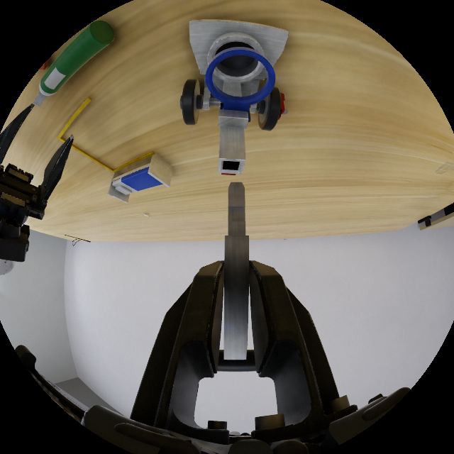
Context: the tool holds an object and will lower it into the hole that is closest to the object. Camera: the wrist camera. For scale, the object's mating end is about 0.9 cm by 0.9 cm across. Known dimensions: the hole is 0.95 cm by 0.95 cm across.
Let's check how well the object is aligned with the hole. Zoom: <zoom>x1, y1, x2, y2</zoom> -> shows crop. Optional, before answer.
<zoom>190, 120, 290, 220</zoom>
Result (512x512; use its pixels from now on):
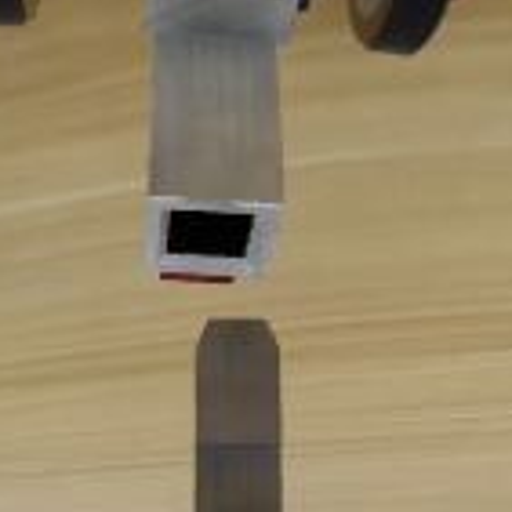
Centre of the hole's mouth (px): (209, 240)
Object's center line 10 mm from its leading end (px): (237, 412)
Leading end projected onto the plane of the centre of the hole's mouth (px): (235, 256)
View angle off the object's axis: 64°
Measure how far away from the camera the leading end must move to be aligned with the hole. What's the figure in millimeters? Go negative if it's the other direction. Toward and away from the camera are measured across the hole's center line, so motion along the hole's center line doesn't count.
-3.2
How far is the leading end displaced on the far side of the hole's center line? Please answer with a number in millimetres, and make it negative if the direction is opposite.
3.2
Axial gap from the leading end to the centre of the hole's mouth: 9.8 mm
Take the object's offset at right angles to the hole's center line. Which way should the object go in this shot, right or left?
It should go left.
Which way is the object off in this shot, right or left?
It's off to the right.
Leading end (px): (236, 328)
